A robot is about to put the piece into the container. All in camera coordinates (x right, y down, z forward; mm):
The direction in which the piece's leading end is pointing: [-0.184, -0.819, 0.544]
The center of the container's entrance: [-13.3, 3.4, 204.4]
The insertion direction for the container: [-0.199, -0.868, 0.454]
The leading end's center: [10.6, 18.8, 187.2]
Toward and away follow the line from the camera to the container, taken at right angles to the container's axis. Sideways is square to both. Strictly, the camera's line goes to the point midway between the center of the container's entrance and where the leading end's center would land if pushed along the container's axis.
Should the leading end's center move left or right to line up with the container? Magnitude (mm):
Left, 19.7 mm

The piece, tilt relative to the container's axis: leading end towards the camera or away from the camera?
Away

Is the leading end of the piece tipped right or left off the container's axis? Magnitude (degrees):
0 deg

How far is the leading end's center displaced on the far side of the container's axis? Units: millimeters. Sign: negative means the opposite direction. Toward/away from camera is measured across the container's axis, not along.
-6.5
